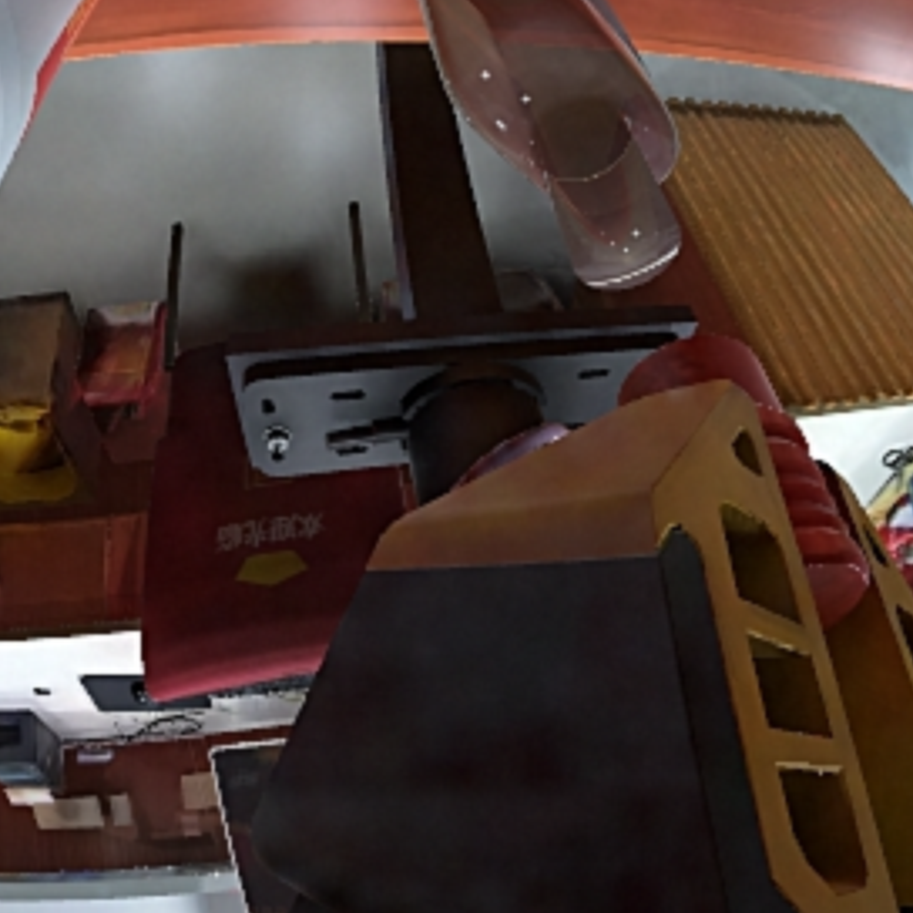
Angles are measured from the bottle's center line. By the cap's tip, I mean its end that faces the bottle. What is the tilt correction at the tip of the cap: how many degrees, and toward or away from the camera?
8° toward the camera
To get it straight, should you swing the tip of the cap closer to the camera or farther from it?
closer
